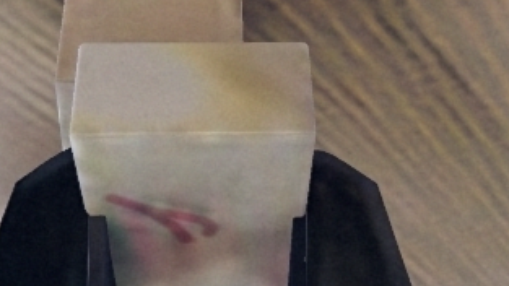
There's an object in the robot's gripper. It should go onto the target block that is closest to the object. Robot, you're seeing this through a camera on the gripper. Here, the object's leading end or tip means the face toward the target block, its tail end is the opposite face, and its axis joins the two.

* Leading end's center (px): [198, 172]
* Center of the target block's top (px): [149, 138]
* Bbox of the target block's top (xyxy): [51, 80, 245, 188]
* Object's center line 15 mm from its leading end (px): [198, 260]
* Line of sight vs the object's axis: 56.0 degrees
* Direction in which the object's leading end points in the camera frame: [-0.04, -0.80, 0.60]
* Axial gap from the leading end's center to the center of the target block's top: 10.0 mm
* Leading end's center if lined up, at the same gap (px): [146, 191]
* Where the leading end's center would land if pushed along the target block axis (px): [199, 119]
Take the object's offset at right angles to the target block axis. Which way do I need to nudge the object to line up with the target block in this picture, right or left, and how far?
Left, 7.8 mm
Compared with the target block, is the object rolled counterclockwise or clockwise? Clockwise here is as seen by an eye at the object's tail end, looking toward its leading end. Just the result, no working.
Counterclockwise
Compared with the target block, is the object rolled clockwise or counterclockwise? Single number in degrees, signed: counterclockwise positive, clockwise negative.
+3.7
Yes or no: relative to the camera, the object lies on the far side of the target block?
No
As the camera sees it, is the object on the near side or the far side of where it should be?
the near side
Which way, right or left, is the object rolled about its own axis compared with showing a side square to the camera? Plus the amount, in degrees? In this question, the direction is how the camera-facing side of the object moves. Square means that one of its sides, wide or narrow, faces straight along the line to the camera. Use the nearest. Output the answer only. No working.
Left, 1.3 degrees
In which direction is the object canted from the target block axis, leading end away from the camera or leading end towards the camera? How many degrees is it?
Away, 1.1 degrees
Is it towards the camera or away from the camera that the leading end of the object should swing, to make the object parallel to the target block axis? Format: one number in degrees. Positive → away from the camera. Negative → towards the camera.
-1.1
